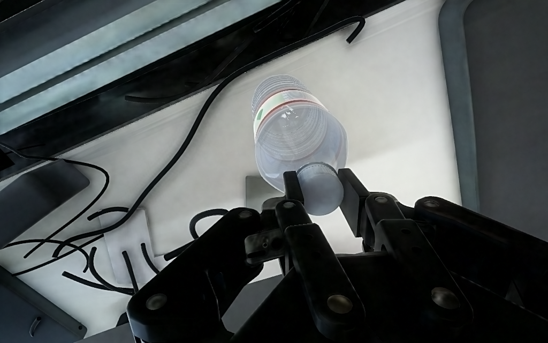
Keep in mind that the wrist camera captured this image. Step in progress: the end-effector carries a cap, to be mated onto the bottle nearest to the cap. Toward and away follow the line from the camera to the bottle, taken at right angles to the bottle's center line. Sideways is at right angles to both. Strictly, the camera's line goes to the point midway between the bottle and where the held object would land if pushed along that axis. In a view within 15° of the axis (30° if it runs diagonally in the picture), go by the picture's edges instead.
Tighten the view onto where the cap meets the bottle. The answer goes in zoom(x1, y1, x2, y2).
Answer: zoom(270, 130, 370, 230)
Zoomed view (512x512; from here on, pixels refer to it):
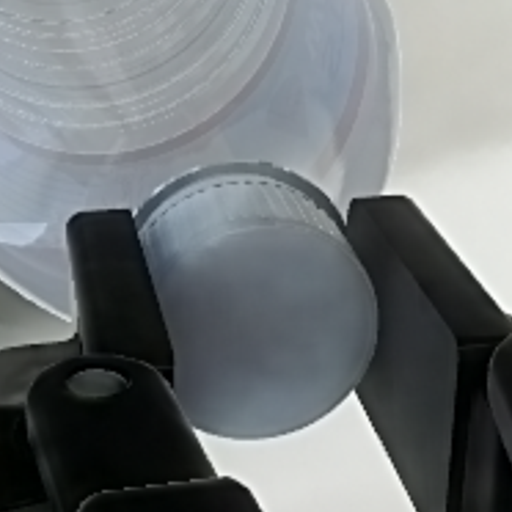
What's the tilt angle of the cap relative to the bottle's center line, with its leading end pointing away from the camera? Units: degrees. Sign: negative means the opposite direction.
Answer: 6
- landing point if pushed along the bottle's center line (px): (216, 238)
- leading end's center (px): (231, 272)
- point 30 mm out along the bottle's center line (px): (272, 362)
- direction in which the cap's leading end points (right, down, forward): [-0.04, -0.36, 0.93]
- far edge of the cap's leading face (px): (274, 371)
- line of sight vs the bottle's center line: 30 degrees
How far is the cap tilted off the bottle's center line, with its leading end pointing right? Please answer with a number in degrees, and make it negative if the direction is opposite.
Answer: 0
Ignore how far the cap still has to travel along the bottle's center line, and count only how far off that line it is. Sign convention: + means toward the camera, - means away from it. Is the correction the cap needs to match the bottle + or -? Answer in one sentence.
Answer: The correction is +.
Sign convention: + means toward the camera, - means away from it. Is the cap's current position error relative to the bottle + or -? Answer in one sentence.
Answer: The error is -.
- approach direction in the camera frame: [-0.09, -0.44, 0.89]
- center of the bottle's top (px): (212, 226)
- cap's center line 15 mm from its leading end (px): (256, 330)
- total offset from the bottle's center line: 2 mm
